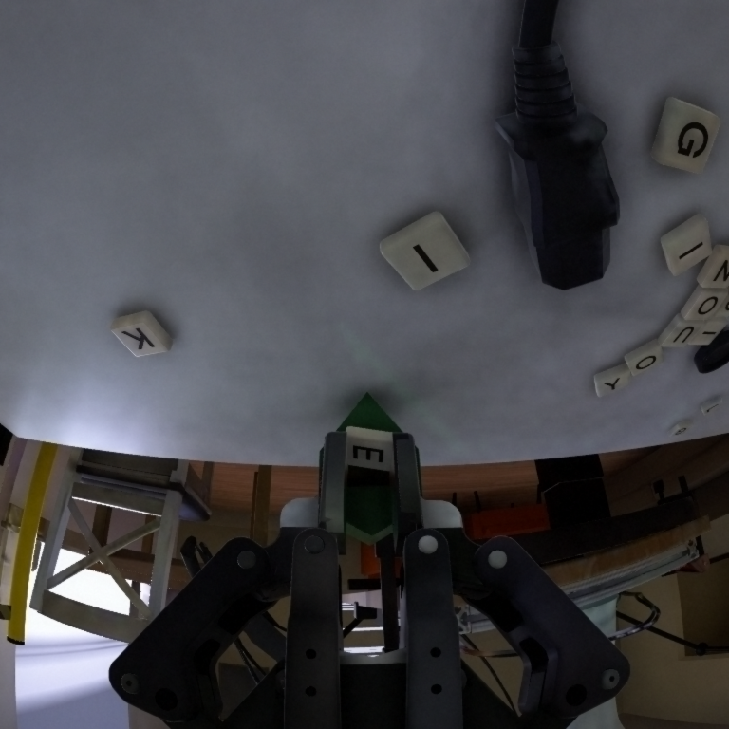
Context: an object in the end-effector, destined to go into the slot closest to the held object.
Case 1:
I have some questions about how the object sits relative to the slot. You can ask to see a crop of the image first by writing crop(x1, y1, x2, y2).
crop(330, 400, 440, 510)
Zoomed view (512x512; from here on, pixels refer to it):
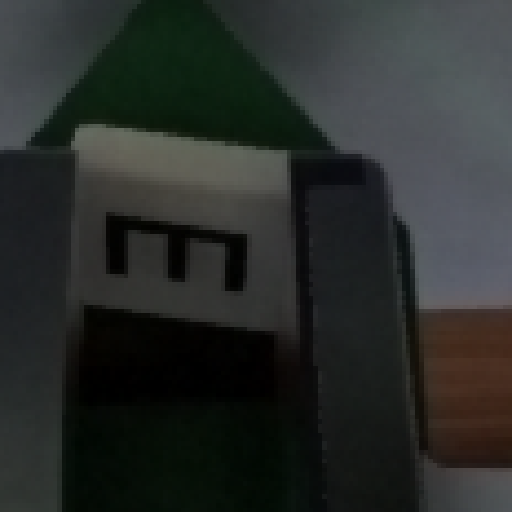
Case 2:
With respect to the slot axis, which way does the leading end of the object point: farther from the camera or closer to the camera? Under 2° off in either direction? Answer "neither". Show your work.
Leading end at (188, 300)
10 mm back along its center line: (190, 229)
If it were straight, that would be at (191, 257)
The difference has a component of 29.4 px farther from the camera
At about 11.93 px/mm, that's 29.4 / 11.93 = 2.5 mm
Its rear end leans asin(2.5 / 10) = 14° that way, so its leading end points closer to the camera
Answer: closer
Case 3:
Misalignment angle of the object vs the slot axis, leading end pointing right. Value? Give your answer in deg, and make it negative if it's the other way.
1
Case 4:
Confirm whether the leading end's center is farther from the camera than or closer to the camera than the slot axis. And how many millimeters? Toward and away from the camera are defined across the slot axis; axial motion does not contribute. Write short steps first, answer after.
Leading end at (188, 300), slot at (185, 361)
Gap along the axis ≈ 2.8 mm
Pushed straight in, it lands at (187, 311)
Its miss has a component of 50.1 px farther from the camera
Scale that way ≈ 11.28 px/mm
Offset = 50.1 / 11.28 = 4.4 mm
Answer: farther, 4.4 mm
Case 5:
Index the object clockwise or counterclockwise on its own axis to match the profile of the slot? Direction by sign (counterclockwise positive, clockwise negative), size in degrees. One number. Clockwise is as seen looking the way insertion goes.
12
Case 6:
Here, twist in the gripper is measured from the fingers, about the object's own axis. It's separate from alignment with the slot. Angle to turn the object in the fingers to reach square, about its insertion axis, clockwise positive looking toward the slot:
-11°
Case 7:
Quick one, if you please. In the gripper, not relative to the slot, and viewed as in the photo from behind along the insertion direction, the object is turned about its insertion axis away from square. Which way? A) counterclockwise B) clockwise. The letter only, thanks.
B
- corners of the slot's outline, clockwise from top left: (61, 327), (306, 322), (311, 394), (62, 400)
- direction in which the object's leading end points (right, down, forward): [-0.01, 0.76, 0.66]
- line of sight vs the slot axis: 18°
